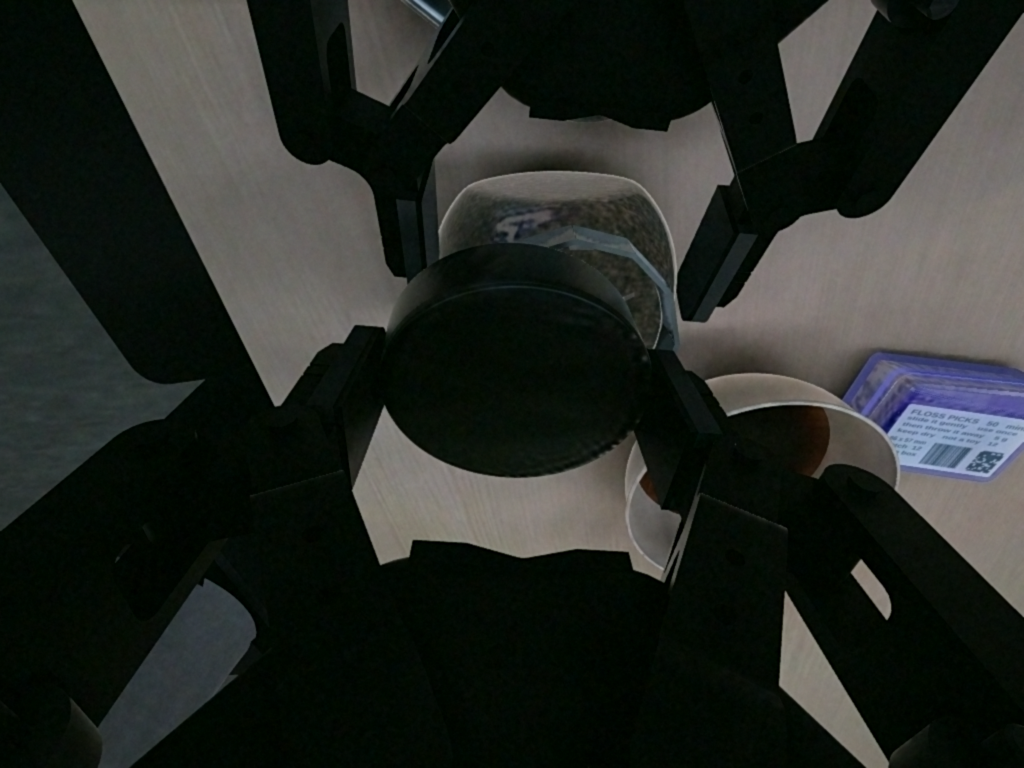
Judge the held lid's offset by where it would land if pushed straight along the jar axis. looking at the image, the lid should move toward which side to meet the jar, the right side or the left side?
the right side

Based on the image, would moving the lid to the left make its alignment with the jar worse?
Yes

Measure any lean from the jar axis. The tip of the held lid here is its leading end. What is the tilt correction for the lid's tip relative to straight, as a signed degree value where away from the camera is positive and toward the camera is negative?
+10°

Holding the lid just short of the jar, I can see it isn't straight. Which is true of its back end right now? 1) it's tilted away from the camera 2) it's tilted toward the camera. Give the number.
1

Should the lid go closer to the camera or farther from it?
Farther

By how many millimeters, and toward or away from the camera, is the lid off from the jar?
2.5 mm toward the camera.

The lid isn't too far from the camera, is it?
No, it isn't.
